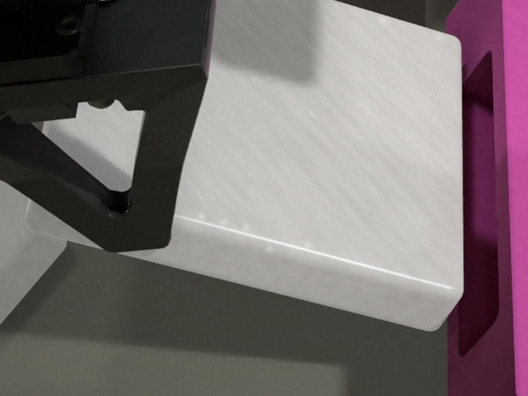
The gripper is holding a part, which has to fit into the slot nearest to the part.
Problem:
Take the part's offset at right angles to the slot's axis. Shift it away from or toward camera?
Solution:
Toward
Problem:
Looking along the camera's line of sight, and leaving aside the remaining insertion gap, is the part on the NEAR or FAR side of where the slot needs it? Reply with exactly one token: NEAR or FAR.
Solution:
FAR
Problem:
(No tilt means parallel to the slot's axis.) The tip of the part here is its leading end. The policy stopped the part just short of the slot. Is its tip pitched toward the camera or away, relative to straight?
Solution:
Its tip is pitched toward the camera.
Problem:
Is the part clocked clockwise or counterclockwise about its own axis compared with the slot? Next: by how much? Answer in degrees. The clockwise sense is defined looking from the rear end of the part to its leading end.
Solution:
clockwise, 1°
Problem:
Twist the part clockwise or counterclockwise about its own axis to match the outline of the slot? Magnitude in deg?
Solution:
counterclockwise, 1°
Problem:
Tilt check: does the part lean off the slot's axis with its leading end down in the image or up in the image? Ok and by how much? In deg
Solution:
up, 3°
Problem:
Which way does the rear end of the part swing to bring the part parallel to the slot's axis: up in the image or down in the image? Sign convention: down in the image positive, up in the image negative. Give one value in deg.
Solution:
-3
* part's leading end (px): [451, 179]
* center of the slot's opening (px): [476, 196]
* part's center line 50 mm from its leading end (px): [258, 125]
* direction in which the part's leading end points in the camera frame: [0.93, 0.25, 0.25]
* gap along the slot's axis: 3.0 mm
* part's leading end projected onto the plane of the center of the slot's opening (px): [462, 182]
